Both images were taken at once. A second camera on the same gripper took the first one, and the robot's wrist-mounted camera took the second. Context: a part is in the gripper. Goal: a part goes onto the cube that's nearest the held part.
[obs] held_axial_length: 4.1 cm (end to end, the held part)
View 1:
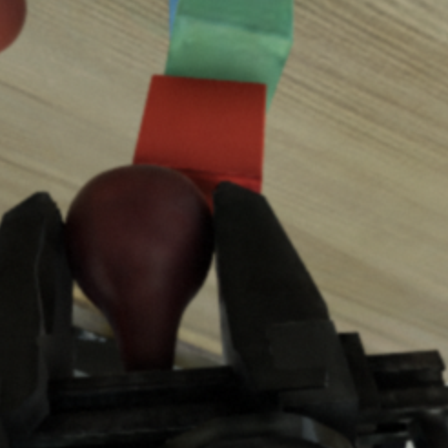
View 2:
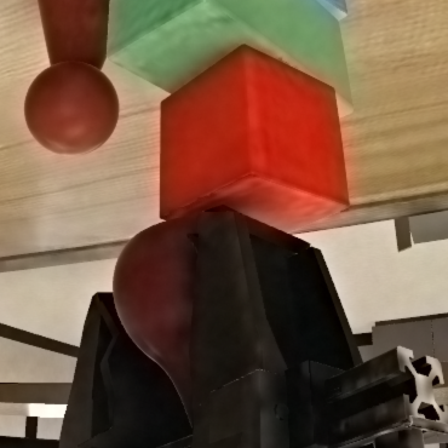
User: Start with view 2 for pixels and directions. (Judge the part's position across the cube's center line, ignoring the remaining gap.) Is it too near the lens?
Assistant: No
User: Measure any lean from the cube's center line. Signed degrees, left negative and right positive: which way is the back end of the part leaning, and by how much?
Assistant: +9.9°
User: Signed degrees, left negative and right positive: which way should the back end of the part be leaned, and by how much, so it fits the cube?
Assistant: -9.9°
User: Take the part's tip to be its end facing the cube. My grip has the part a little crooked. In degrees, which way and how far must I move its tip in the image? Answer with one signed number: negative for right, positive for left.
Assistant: -9.9°
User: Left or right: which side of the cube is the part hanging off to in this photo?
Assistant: left
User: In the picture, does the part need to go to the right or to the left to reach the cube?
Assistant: It needs to go to the right.
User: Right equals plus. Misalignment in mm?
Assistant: -15.0 mm
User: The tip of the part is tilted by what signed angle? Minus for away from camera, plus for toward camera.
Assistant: -9.1°
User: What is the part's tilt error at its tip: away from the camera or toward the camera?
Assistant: The tip is off by 9.1° away from the camera.
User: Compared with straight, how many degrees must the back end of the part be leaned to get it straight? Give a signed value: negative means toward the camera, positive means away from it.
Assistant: +9.1°
